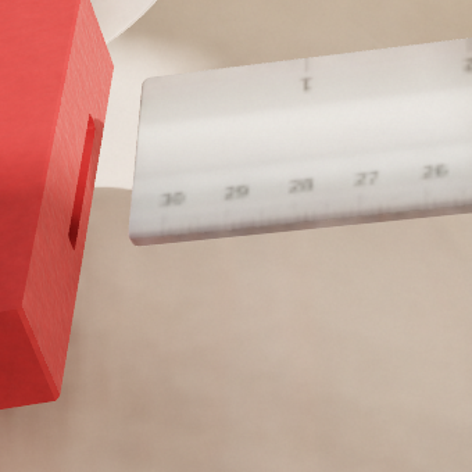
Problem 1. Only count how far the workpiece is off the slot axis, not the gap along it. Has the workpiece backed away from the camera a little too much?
No

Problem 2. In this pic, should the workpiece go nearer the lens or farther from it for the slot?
Farther

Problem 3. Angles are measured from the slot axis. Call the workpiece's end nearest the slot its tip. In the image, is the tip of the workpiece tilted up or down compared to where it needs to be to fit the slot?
up

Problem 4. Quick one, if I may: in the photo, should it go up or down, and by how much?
Down, 1.4 mm

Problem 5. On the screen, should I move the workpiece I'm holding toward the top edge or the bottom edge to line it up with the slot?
bottom
